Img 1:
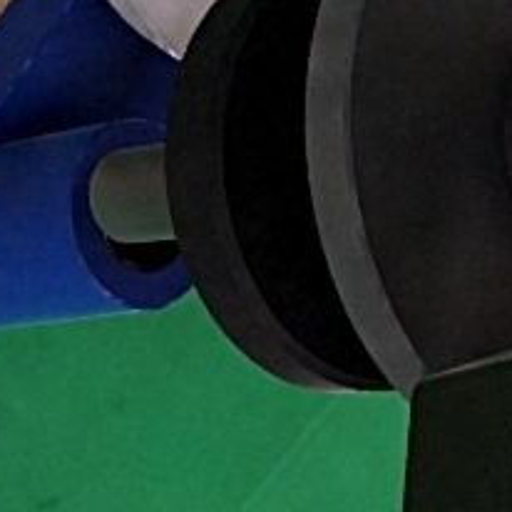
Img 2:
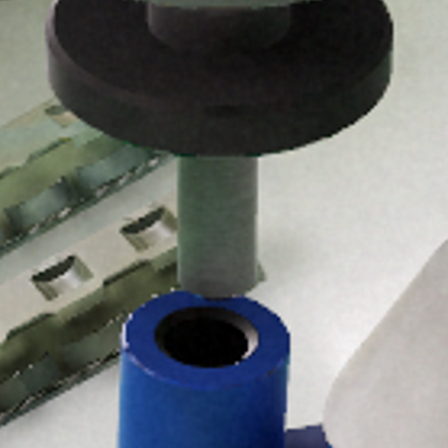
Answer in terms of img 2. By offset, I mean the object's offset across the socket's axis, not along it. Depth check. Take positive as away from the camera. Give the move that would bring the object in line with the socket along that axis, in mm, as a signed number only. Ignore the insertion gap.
-5.3
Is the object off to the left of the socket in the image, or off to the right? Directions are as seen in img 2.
It's off to the right.
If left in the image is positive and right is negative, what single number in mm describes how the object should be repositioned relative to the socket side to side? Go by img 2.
+0.8 mm
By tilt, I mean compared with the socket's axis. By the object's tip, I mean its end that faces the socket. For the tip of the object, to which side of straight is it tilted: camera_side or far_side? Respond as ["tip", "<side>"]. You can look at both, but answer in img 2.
["tip", "camera_side"]
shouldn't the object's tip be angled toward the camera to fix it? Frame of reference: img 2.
no
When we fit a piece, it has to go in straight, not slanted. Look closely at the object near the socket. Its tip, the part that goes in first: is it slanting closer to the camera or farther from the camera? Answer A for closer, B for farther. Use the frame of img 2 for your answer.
A
